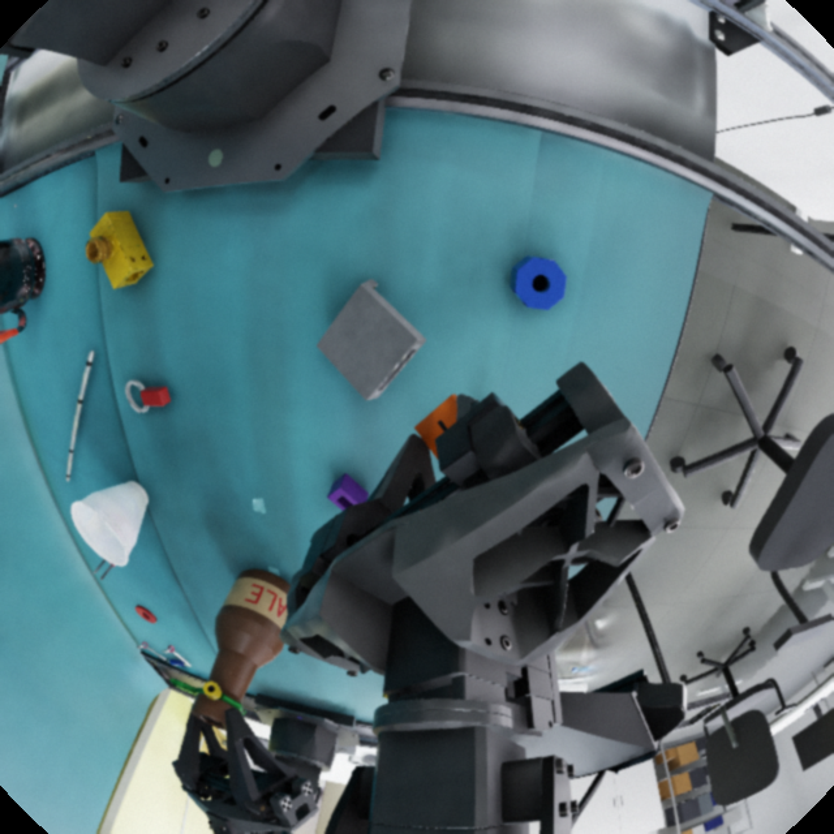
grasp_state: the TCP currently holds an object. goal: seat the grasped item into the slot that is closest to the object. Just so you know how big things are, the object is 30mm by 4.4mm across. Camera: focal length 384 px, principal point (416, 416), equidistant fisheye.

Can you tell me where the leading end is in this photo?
(433, 410)

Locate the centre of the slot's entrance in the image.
(396, 370)

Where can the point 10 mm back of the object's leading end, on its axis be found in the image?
(445, 425)

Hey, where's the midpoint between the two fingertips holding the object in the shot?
(443, 423)

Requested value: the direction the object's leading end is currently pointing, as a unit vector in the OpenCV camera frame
[-0.59, -0.79, 0.14]

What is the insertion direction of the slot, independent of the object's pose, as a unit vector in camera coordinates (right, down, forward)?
[-0.68, -0.72, 0.16]

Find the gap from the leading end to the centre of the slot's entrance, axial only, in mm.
30.3 mm

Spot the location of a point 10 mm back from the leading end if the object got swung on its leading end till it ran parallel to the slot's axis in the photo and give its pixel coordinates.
(446, 424)

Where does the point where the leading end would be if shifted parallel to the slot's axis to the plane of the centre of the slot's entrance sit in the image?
(395, 371)

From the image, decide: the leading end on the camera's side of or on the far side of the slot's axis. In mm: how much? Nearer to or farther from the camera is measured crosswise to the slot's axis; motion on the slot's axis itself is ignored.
Can't tell exactly from this view: probably between 10.0 mm to the camera's side and 2.0 mm to the far side. A closer look or another angle would help.

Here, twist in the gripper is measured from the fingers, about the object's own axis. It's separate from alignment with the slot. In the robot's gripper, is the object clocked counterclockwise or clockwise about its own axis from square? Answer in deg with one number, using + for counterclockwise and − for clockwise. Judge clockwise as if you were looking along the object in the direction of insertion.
6

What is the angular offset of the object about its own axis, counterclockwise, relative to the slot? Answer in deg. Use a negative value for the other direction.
6
